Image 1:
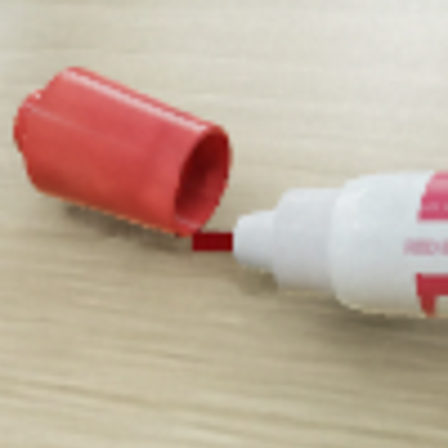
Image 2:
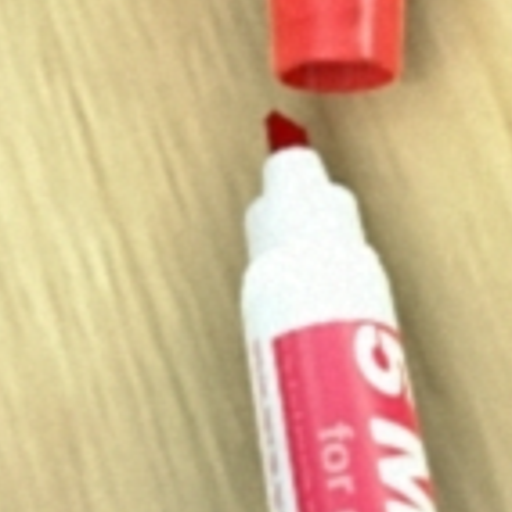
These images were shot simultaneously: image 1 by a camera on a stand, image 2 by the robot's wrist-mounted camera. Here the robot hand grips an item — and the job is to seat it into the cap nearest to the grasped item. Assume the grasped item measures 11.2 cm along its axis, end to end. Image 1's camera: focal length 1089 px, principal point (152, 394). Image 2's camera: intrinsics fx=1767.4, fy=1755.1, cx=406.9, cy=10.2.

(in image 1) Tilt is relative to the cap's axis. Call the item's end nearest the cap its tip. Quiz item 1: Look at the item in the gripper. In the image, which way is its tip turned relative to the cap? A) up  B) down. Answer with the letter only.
B
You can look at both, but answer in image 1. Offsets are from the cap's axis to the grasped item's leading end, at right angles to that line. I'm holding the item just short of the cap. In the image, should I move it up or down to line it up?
up
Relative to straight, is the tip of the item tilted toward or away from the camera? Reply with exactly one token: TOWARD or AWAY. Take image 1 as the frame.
AWAY
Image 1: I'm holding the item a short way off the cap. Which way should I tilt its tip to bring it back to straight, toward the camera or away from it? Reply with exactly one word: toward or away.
toward
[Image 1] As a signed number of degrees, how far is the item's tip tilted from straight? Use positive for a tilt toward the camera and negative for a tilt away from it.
-2.1°
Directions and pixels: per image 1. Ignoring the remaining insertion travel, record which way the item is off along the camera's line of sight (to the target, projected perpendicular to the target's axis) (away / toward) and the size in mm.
Toward, 3.3 mm
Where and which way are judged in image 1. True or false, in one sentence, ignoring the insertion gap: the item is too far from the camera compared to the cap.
False, it is not too far from the camera.
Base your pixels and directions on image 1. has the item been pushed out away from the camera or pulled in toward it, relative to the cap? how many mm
pulled in toward the camera, 3.3 mm
